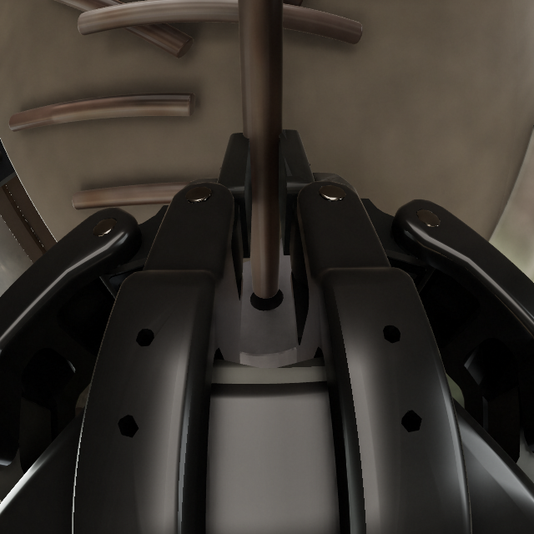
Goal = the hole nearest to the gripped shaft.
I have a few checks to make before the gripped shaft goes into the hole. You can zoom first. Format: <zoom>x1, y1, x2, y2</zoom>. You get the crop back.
<zoom>200, 210, 320, 330</zoom>
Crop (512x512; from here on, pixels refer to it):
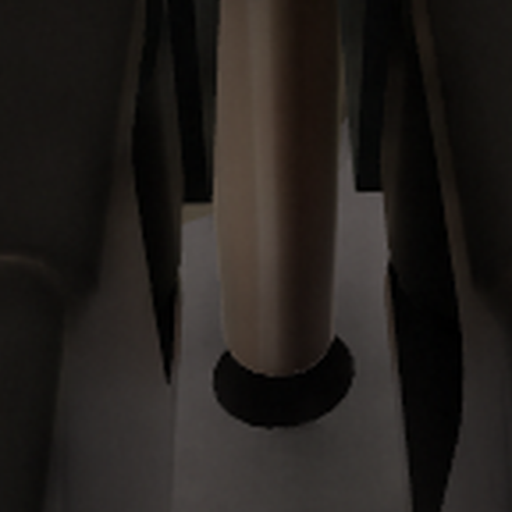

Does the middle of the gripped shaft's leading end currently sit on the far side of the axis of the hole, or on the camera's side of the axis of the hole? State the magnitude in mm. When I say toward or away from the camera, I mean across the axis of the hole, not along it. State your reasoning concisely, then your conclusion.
Leading end at (278, 337), hole at (283, 373)
Gap along the axis ≈ 4.2 mm
Pushed straight in, it lands at (283, 362)
Its miss has a component of 10.4 px away from the camera
Scale that way ≈ 6.5 px/mm
Offset = 10.4 / 6.5 = 1.6 mm
So: 1.6 mm to the far side

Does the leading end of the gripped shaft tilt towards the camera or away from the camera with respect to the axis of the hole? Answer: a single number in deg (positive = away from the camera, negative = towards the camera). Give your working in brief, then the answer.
Leading end at (278, 337)
30 mm back along its center line: (274, 120)
If it were straight, that would be at (234, 114)
The difference has a component of 11.2 px towards the camera
At about 6.07 px/mm, that's 11.2 / 6.07 = 1.8 mm
Its tail end leans asin(1.8 / 30) = 3° that way, so its leading end points away from the camera
So: +3

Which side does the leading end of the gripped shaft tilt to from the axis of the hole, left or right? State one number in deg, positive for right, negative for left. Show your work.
Leading end at (278, 337)
30 mm back along its center line: (274, 120)
If it were straight, that would be at (234, 114)
The difference has a component of 37.3 px right
At about 10.8 px/mm, that's 37.3 / 10.8 = 3.5 mm
Its tail end leans asin(3.5 / 30) = 7° that way, so its leading end points left
So: -7
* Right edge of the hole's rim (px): (353, 359)
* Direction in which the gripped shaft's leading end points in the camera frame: [0.01, 0.72, 0.69]
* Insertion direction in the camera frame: [0.13, 0.75, 0.65]
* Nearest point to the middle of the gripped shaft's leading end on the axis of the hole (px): (278, 347)
